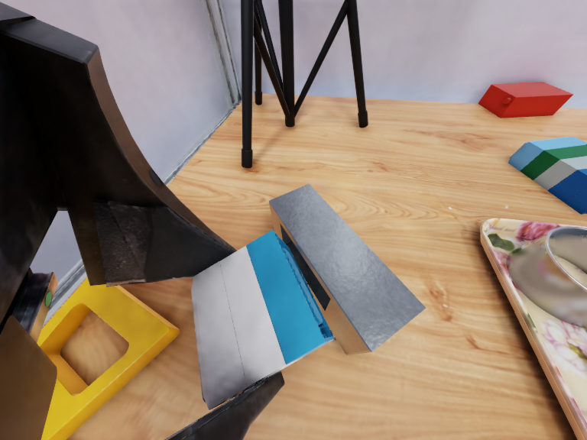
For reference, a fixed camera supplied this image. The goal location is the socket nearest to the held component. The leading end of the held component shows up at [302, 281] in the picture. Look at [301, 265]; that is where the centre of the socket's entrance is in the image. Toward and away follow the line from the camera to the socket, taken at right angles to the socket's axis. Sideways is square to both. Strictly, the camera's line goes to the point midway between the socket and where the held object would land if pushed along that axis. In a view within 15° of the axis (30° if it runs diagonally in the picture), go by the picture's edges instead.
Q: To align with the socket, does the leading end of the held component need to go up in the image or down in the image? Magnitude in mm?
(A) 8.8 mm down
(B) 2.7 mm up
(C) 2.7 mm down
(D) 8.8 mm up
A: D
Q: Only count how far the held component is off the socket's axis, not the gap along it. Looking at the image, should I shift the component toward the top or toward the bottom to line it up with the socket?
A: Shift it toward the top of the image.
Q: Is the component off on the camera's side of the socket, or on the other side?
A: the camera's side
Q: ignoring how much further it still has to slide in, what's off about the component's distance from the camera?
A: it's too close
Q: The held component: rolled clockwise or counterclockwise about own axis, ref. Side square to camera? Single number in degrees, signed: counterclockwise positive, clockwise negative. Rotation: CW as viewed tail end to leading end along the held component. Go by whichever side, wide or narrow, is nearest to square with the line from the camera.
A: 18
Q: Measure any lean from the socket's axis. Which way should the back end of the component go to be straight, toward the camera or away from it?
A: Toward the camera, by 18°.
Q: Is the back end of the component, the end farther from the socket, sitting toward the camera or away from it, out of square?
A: Away from it
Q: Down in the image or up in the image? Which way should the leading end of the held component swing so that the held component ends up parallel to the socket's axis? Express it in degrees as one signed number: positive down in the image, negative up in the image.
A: 1
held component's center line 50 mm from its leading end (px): [229, 324]
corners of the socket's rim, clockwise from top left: [279, 222], [330, 299], [324, 311], [283, 244]
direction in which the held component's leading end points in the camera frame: [0.86, -0.51, -0.02]
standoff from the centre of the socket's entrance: 10.6 mm
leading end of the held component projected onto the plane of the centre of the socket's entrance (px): [317, 272]
